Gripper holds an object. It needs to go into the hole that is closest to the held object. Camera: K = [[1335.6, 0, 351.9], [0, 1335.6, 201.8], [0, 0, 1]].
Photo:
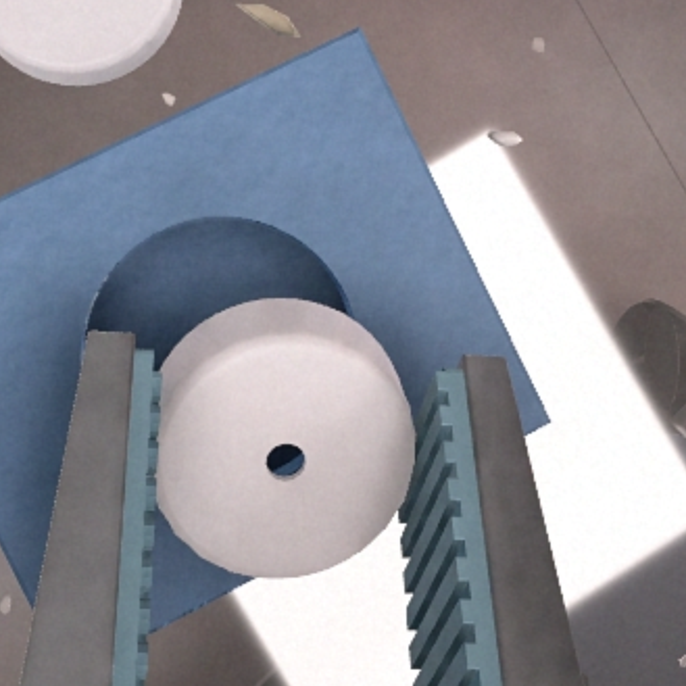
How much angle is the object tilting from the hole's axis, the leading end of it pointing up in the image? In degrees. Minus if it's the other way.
14.4
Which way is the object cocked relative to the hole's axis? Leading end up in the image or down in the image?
up
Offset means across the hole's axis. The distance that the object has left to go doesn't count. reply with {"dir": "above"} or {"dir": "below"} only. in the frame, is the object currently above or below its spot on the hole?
{"dir": "below"}
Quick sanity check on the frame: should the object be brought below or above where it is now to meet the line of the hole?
Above
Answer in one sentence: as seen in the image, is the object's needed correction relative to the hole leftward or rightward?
Its needed correction is leftward.
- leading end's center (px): (276, 421)
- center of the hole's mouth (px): (221, 354)
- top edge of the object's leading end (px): (279, 298)
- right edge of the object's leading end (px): (403, 418)
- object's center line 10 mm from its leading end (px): (284, 456)
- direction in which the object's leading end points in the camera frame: [-0.14, -0.23, 0.96]
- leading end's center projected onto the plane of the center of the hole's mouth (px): (270, 408)
